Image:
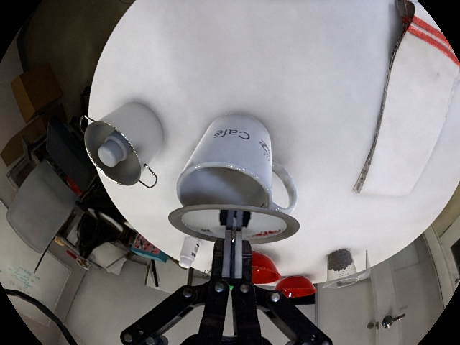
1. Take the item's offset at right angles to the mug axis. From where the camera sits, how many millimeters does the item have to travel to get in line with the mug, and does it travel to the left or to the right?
13.1 mm, to the left
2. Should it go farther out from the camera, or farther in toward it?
Farther in toward the camera, 2.4 mm.
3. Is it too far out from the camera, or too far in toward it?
Too far out from the camera, 2.4 mm.
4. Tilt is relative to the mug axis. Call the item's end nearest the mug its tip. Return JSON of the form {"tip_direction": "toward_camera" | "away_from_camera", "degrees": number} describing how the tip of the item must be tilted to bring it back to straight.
{"tip_direction": "away_from_camera", "degrees": 15}
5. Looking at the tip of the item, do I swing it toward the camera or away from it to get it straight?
Away
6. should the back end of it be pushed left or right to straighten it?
left
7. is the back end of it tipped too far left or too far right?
right
